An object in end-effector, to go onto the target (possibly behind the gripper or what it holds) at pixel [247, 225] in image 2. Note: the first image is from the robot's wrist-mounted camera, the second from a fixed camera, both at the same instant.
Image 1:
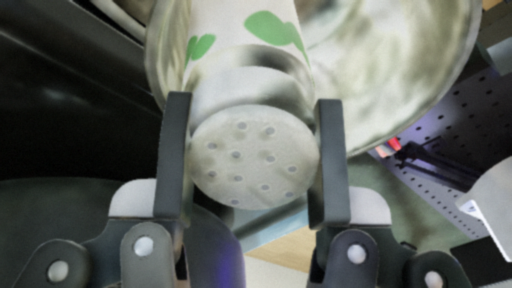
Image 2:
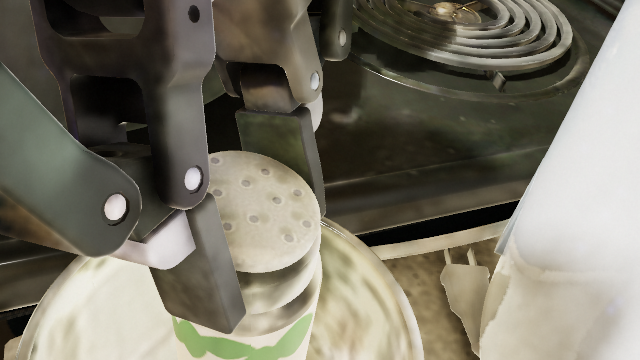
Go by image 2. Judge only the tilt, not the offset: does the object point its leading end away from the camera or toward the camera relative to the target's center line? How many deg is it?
Away, 1.5°
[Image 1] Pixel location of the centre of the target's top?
[252, 143]
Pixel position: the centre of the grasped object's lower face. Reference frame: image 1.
[253, 157]
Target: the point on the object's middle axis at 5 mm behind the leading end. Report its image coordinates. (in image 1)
[253, 168]
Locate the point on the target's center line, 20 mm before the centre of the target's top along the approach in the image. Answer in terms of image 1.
[257, 200]
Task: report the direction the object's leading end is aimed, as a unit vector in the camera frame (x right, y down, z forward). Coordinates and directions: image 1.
[0.01, -0.64, 0.77]
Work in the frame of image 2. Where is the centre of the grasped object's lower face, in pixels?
[246, 212]
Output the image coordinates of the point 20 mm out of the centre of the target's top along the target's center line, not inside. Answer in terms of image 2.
[248, 172]
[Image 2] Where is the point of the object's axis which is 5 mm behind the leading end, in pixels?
[250, 200]
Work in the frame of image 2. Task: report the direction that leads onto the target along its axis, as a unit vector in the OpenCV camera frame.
[-0.11, 0.72, 0.68]
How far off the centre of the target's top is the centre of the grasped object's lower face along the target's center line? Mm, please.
5 mm
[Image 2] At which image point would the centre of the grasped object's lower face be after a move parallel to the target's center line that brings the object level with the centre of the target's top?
[246, 224]
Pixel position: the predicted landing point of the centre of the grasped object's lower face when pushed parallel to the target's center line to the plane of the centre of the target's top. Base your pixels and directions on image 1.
[252, 144]
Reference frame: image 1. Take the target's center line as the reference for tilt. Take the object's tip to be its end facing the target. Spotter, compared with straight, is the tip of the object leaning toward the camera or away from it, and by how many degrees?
Away from the camera, 11.6°
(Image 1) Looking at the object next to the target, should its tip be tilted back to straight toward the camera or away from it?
Its tip should be tilted back toward the camera.
